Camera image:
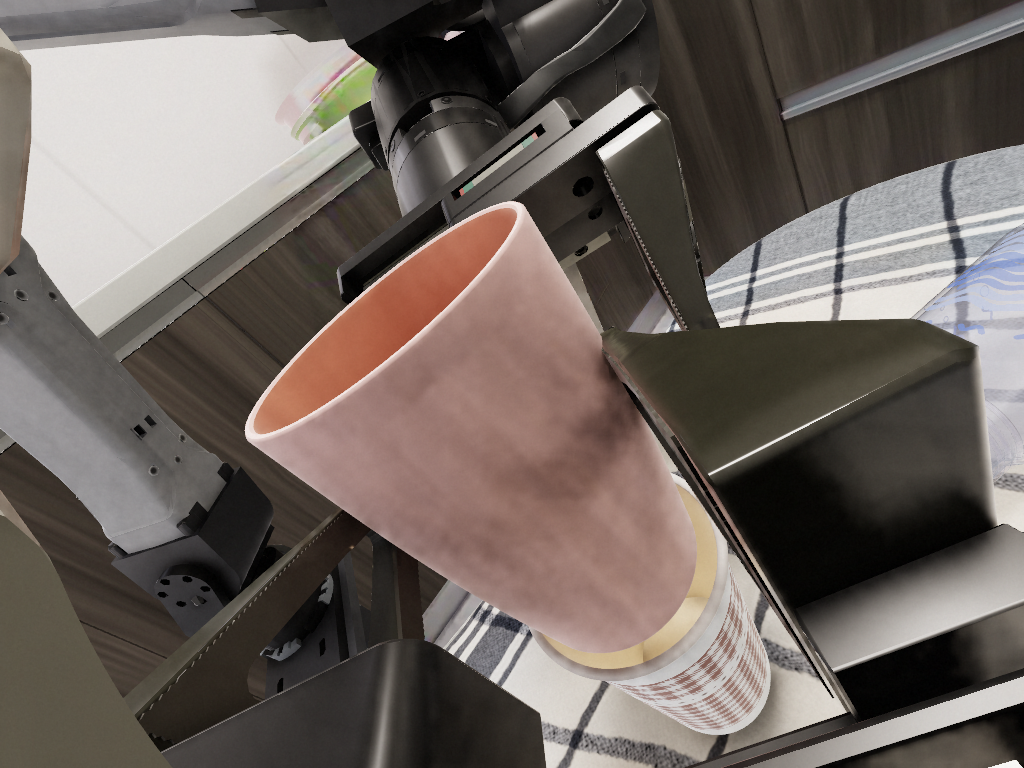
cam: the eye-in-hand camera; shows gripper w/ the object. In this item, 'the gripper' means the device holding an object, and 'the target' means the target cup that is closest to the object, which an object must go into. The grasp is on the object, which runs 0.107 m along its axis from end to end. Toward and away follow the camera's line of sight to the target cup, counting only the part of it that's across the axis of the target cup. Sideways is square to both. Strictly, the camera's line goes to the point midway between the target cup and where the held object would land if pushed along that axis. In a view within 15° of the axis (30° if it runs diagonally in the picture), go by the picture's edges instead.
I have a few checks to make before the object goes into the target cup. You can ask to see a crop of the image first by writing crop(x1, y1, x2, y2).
crop(320, 120, 930, 730)
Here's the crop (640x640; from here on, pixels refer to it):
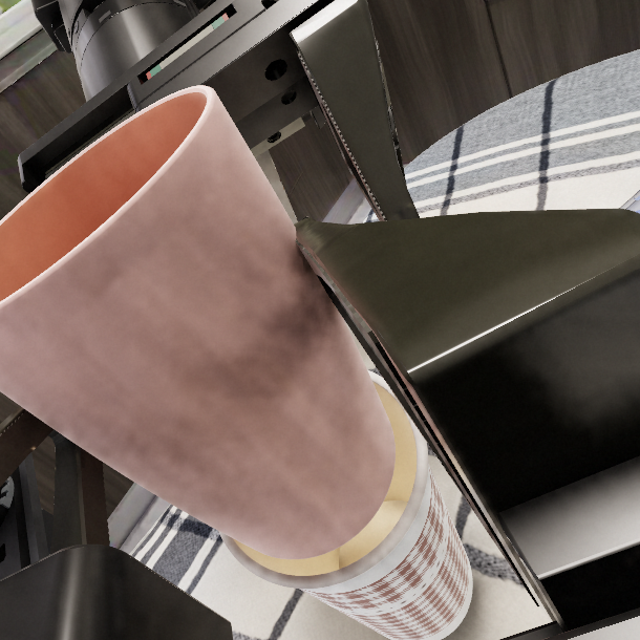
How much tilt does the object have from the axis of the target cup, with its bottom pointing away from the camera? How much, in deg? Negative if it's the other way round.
0
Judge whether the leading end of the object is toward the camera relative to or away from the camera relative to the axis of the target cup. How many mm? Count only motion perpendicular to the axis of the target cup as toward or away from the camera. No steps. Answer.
2.9 mm toward
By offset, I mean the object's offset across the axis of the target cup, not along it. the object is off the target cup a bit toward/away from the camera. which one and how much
toward, 2.9 mm
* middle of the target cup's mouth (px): (304, 455)
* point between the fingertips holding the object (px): (183, 321)
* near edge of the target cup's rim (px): (381, 542)
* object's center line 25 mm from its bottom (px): (261, 414)
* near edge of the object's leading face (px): (365, 531)
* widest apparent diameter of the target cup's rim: 218 px
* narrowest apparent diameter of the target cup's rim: 187 px
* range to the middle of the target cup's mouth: 16.3 cm
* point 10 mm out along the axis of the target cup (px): (290, 439)
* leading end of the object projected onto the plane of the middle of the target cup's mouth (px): (306, 464)
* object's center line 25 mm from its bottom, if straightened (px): (262, 414)
